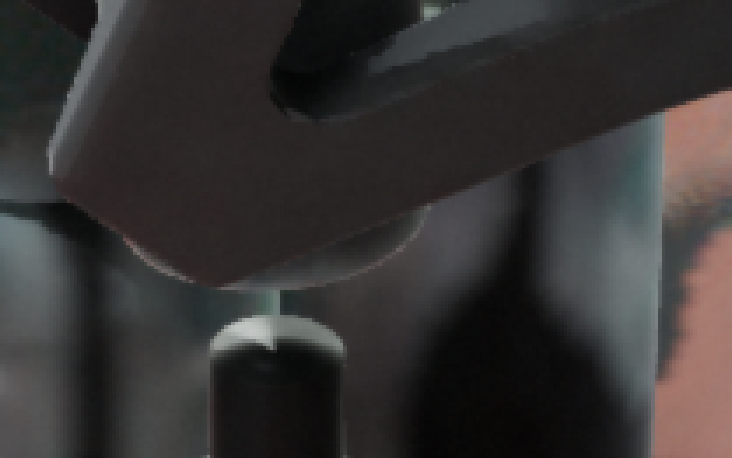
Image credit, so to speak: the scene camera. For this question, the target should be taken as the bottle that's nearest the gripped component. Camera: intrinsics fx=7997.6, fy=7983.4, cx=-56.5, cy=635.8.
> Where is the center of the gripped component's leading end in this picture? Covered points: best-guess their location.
[273, 208]
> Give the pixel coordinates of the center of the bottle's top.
[276, 352]
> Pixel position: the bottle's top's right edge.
[345, 352]
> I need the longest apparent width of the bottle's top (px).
137
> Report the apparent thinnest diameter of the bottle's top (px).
76
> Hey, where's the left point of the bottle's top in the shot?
[207, 352]
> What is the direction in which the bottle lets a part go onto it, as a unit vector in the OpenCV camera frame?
[0.02, 0.81, 0.59]
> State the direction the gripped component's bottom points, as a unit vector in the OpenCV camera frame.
[0.08, 0.81, 0.58]
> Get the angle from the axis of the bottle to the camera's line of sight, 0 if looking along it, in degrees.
56
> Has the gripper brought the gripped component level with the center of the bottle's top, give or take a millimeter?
no
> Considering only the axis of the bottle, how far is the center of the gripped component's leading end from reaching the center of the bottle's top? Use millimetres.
12 mm
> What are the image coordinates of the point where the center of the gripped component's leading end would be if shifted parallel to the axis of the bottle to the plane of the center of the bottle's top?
[272, 355]
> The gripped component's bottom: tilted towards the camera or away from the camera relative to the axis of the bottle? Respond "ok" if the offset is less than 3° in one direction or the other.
ok
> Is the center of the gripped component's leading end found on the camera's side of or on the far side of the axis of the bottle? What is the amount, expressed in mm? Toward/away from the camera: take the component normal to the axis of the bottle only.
0 mm
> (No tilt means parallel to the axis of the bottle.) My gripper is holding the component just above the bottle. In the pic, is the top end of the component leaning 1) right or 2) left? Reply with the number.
2
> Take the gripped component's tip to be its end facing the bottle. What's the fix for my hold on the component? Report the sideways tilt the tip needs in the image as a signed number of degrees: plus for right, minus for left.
-3°
